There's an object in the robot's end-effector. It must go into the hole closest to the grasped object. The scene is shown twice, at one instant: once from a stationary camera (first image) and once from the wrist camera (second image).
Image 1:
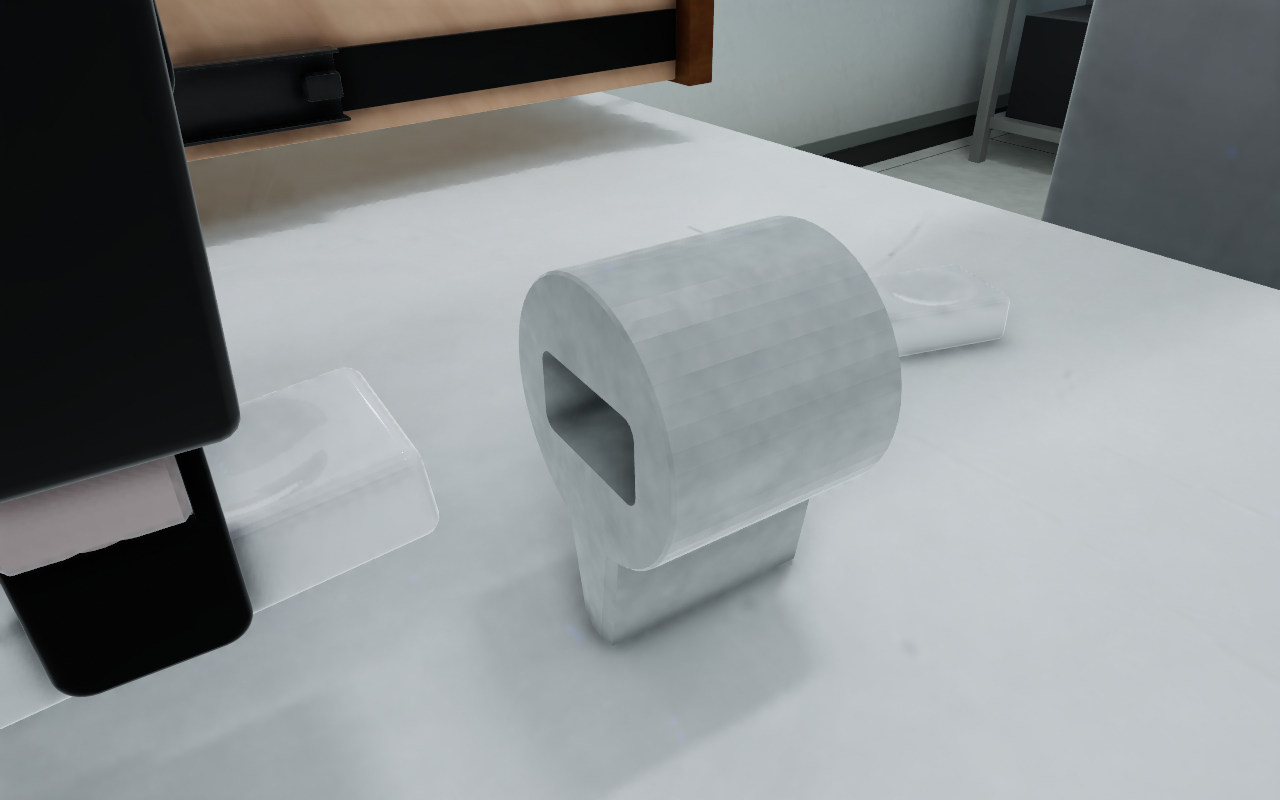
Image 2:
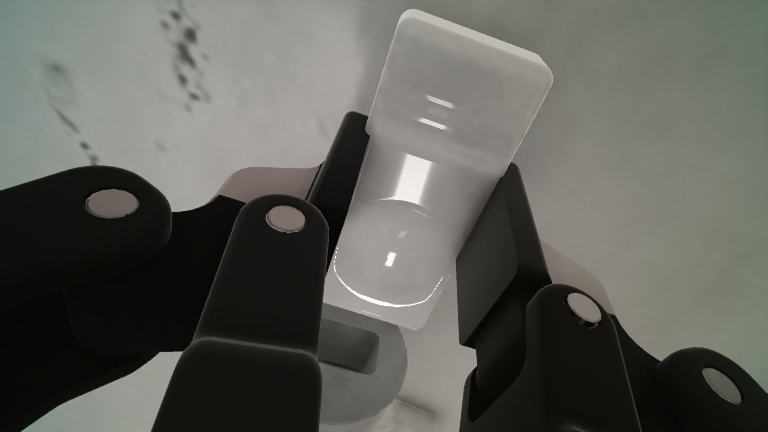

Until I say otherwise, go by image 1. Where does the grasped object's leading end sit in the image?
(400, 440)

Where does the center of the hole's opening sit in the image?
(586, 424)

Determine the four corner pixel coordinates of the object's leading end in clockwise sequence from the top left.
(357, 359), (427, 453), (447, 530), (378, 431)

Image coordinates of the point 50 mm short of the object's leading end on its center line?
(29, 589)

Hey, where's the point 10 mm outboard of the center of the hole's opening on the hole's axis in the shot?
(532, 443)

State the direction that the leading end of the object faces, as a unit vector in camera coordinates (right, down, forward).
[0.83, -0.36, 0.42]

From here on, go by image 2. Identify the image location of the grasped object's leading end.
(369, 300)

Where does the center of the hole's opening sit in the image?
(332, 342)

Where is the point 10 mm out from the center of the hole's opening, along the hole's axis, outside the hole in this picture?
(340, 323)

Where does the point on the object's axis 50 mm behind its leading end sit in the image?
(437, 135)

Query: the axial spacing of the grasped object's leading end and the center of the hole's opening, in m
0.0298 m

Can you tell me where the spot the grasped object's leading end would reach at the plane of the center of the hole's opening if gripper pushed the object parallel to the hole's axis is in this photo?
(341, 360)

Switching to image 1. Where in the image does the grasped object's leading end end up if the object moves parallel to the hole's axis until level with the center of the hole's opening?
(572, 386)

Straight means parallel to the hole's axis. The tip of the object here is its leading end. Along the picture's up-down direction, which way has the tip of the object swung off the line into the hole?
Upward

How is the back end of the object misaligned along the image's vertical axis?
Tilted down

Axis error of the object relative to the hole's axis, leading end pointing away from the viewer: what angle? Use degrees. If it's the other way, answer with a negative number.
-2

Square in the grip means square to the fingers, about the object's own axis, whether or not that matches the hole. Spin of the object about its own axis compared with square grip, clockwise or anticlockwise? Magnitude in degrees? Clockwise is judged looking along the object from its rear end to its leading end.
Clockwise, 1°

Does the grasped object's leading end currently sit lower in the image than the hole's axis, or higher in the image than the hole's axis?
Higher

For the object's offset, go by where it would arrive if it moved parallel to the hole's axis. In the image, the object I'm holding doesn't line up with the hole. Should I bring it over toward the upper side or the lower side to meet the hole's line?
lower

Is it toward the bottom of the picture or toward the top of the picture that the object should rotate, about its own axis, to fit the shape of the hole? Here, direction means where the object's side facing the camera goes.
Up

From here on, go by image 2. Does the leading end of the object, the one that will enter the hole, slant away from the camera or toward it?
toward
